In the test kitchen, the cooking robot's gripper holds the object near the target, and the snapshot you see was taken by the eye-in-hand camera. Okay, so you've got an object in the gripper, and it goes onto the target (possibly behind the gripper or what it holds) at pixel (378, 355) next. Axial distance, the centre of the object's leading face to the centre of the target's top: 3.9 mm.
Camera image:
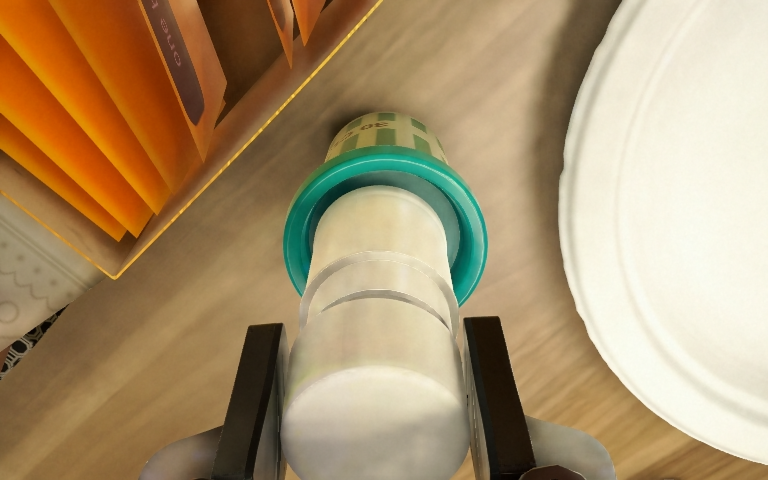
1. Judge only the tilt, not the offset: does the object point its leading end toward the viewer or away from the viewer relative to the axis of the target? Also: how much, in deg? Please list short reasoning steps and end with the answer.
If it were straight, the object would be seen about 36° from end-on
It's seen about 40° from end-on
Its rear end leans 40 - 36 = 4° away from the viewer, so its leading end points toward the viewer
Answer: toward, 4°

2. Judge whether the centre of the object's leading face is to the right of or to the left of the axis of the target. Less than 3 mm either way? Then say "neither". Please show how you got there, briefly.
Leading end at (375, 368), target at (378, 355)
Gap along the axis ≈ 3.9 mm
Pushed straight on, it lands at (375, 356)
Its miss has a component of 2.6 px to the left
Scale that way ≈ 5.17 px/mm
Offset = 2.6 / 5.17 = 0.5 mm
Answer: neither

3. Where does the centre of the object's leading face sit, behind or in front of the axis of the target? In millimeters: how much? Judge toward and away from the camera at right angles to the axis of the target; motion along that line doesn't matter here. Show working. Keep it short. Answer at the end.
Leading end at (375, 368), target at (378, 355)
Gap along the axis ≈ 3.9 mm
Pushed straight on, it lands at (375, 356)
Its miss has a component of 0.2 px away from the viewer
Scale that way ≈ 4.28 px/mm
Offset = 0.2 / 4.28 = 0.0 mm
Answer: 0.0 mm

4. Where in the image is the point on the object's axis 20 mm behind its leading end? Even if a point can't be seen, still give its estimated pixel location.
(375, 445)

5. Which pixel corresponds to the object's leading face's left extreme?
(288, 366)

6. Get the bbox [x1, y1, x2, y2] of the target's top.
[302, 289, 455, 416]

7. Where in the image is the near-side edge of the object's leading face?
(377, 296)

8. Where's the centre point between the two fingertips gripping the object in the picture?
(376, 355)

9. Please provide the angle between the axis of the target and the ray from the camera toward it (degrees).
35°

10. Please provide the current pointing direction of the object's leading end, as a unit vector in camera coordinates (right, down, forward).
[-0.01, -0.51, 0.86]

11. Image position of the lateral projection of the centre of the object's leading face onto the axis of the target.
(377, 367)

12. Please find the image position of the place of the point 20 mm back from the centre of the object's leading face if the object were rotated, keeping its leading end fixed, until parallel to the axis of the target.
(372, 439)
